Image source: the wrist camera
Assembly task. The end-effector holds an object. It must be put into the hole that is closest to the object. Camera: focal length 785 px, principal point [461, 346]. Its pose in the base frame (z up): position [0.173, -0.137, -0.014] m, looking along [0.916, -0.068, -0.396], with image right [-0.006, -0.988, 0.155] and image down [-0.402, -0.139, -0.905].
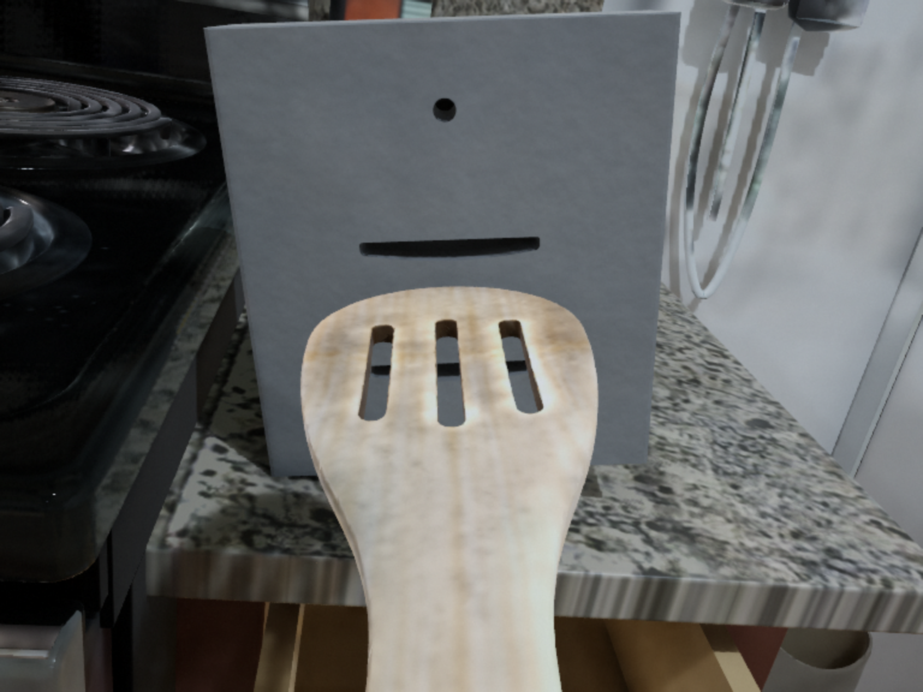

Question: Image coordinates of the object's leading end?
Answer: [444, 292]

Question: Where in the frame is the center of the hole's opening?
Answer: [449, 250]

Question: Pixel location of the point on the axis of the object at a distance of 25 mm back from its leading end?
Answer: [446, 329]

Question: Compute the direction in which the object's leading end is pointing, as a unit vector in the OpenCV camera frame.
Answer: [-0.03, -0.38, 0.92]

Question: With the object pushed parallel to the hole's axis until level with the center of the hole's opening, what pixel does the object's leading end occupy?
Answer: [444, 230]

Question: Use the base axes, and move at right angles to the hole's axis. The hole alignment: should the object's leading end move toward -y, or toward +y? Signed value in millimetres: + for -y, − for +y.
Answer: 2.6

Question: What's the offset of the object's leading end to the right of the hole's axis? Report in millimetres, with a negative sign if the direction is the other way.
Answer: -1.6

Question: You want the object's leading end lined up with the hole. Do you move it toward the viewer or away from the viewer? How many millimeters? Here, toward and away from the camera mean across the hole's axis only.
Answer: 6.5 mm away

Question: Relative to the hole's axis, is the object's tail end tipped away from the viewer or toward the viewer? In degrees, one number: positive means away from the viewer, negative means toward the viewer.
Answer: -1

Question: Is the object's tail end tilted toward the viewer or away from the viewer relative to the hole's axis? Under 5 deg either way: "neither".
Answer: neither

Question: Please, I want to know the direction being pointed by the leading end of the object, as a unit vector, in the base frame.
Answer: [1.00, 0.02, -0.03]

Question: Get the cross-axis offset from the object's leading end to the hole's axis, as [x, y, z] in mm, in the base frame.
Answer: [0.0, -2.6, -6.2]

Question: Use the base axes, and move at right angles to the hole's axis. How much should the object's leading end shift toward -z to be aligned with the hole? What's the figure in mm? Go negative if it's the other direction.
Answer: 6.2
